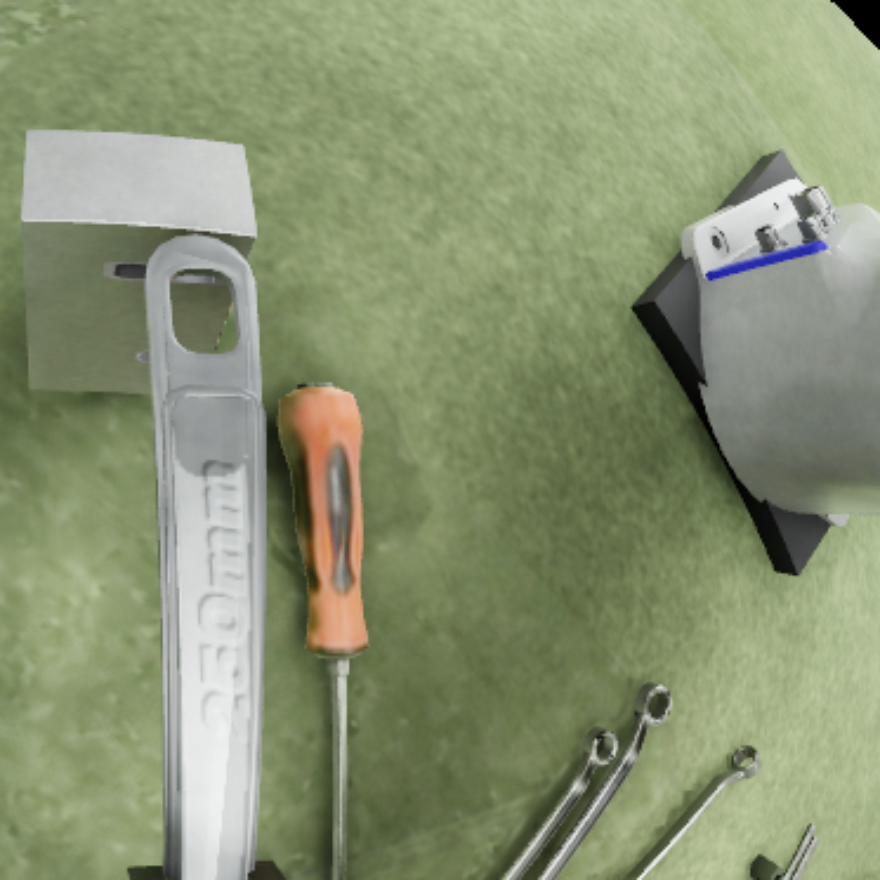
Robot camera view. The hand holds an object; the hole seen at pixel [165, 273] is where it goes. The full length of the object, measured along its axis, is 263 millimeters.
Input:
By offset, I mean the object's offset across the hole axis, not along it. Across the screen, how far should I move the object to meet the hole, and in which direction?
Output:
8.0 mm to the left
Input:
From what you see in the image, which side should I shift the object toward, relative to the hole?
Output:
The left
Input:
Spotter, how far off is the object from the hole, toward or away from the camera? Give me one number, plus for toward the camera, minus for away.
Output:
+21.8 mm
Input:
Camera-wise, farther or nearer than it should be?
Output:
Nearer
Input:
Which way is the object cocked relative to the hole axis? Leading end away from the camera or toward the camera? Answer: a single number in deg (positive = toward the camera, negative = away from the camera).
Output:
+11
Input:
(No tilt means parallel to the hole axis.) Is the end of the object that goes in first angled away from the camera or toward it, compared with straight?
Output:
toward
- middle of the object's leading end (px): (196, 238)
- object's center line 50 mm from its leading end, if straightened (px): (208, 421)
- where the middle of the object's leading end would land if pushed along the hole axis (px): (194, 217)
